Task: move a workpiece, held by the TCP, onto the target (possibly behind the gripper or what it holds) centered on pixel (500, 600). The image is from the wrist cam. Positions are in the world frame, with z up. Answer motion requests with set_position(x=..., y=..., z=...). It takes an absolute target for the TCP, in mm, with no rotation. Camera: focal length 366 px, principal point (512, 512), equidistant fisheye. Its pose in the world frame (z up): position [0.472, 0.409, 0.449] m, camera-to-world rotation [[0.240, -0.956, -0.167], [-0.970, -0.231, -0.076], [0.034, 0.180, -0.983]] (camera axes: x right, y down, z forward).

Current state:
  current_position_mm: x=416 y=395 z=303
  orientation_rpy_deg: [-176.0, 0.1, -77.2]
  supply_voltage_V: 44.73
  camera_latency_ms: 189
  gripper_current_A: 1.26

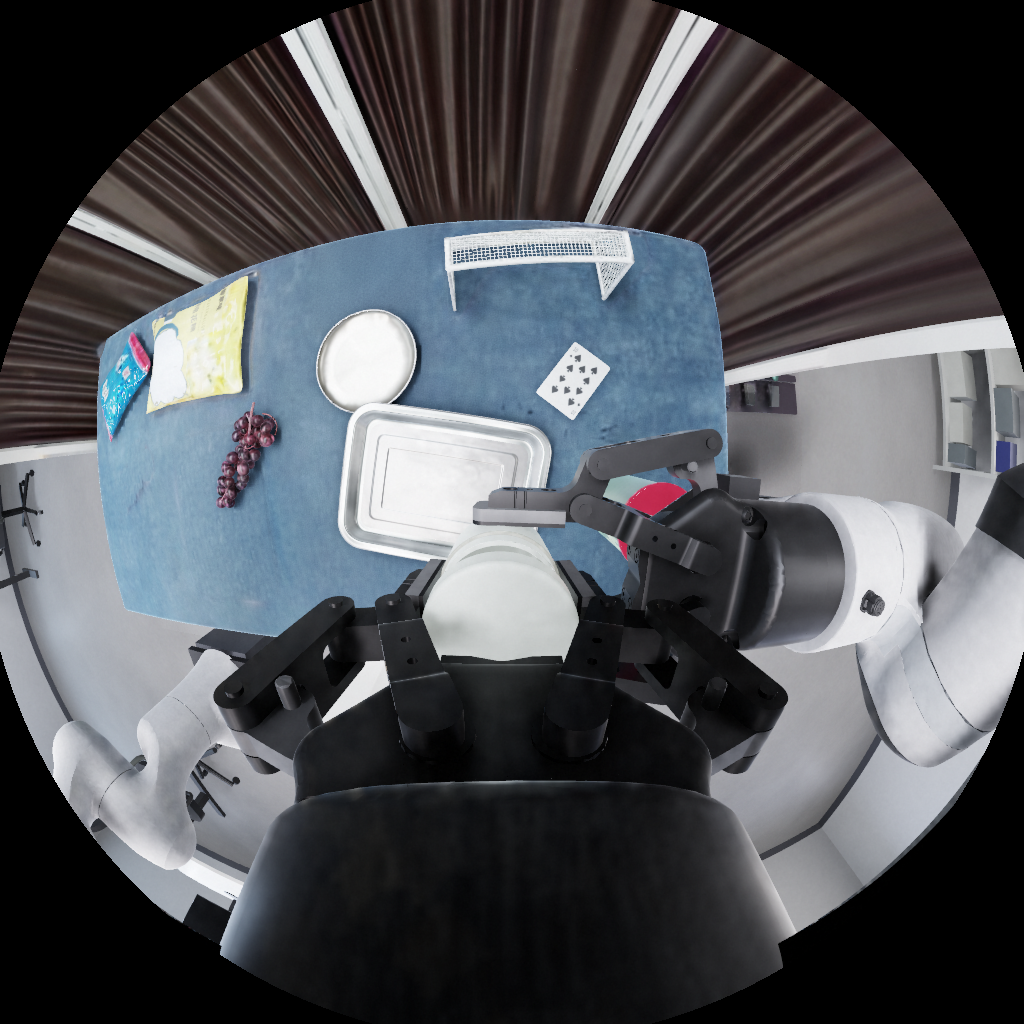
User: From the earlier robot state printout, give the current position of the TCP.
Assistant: x=416 y=395 z=303
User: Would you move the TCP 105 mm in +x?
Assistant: set_position(x=521, y=395, z=303)
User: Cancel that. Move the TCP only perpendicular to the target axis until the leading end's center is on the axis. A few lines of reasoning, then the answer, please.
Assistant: Now at x=416 y=395 z=303
Move by x=6 y=1 z=0
x: 416 + 6 = 422
y: 395 + 1 = 396
z: 303 + 0 = 303
Final answer: set_position(x=422, y=396, z=303)
